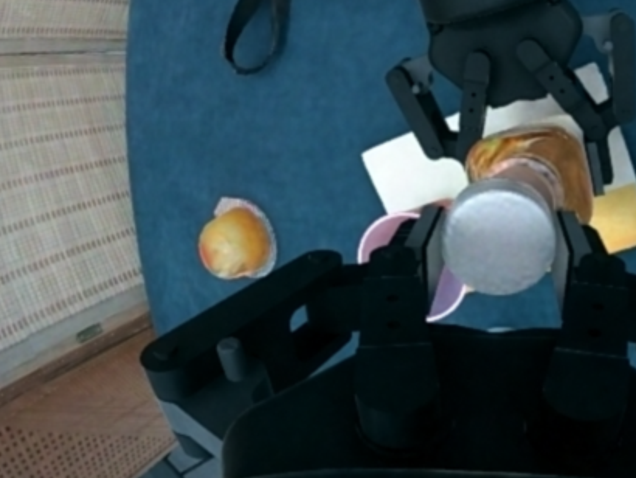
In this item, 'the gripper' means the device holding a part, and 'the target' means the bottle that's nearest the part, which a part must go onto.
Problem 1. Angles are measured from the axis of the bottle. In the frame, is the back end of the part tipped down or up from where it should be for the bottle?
down

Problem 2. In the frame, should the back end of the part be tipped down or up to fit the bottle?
up

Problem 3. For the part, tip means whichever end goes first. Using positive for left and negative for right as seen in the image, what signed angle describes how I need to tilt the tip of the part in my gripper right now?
-11°

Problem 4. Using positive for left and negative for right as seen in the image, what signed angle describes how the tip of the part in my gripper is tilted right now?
11°

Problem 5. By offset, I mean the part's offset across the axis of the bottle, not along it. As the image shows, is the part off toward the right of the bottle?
No

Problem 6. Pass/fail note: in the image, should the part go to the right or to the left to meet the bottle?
To the right

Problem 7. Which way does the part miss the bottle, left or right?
left

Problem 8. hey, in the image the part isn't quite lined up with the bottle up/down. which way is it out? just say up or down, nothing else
down

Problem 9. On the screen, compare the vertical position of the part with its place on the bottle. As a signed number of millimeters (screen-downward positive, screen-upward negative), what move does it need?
-1.5 mm

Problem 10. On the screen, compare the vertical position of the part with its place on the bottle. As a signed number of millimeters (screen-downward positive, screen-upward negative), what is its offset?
+1.5 mm
